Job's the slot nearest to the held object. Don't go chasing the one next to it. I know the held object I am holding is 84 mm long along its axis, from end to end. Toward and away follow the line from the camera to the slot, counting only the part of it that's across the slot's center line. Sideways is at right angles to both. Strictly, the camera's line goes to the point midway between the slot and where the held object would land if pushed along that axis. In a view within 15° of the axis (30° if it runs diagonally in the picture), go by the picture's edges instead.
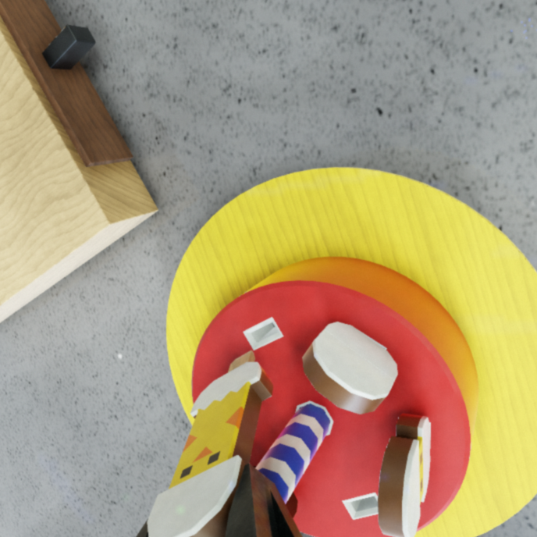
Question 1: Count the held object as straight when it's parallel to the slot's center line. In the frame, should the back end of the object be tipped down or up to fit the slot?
up
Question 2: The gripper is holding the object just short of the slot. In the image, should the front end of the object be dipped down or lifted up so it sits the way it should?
down
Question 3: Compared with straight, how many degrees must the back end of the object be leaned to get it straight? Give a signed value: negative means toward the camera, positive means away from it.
+8°
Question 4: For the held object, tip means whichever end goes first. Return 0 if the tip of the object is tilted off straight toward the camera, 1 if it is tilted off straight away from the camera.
1
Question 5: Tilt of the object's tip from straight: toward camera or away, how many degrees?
Away, 8°
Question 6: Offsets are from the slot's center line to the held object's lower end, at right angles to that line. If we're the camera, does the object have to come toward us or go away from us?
toward us
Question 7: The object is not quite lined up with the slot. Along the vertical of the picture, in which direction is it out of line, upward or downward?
Downward
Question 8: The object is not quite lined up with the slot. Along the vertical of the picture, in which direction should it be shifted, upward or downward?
Upward
